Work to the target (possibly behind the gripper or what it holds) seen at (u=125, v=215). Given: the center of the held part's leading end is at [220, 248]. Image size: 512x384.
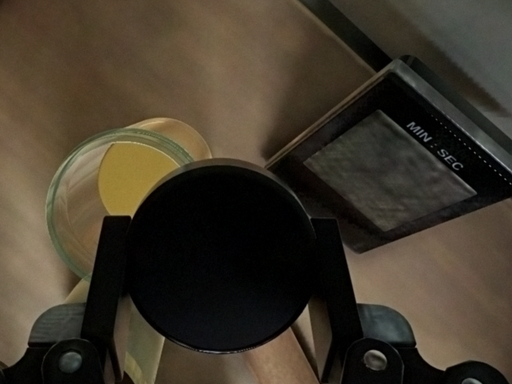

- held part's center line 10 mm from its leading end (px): [220, 260]
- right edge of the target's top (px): [207, 215]
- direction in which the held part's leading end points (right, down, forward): [0.00, -0.15, 0.99]
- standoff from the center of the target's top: 4.6 mm
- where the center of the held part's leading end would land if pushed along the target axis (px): [220, 244]

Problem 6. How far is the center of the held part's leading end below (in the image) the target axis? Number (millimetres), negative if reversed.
8.3

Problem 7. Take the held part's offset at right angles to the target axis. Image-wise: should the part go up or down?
Up
